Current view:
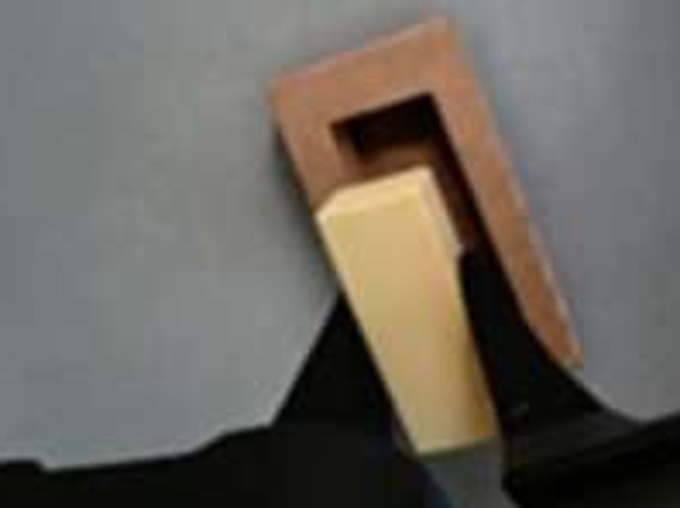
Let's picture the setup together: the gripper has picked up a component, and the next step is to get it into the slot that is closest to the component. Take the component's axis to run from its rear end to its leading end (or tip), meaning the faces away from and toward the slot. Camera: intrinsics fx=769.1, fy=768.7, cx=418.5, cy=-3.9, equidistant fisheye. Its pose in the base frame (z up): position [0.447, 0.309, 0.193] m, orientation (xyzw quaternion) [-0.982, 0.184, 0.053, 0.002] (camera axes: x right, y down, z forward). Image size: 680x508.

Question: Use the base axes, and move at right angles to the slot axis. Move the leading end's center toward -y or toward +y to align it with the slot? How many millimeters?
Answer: 12.4 mm +y
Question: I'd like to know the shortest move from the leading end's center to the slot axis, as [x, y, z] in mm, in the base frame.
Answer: [3.8, 12.4, 0.0]
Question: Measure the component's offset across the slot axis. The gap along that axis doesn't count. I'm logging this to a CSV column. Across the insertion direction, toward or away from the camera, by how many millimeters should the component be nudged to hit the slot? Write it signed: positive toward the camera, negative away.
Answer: 12.3
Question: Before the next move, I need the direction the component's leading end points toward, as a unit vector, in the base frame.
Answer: [-0.02, -0.03, -1.00]
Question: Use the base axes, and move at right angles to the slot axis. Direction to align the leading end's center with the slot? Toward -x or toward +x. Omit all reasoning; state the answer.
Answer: +x
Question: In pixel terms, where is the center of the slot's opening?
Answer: (429, 229)
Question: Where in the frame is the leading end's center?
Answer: (429, 295)
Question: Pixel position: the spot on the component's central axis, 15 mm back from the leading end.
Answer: (423, 321)
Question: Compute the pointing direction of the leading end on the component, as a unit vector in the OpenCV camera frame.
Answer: [0.10, 0.02, 0.99]
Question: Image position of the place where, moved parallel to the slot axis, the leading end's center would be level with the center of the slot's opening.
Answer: (433, 279)
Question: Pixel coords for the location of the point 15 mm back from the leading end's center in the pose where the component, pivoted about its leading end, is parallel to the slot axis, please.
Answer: (423, 323)
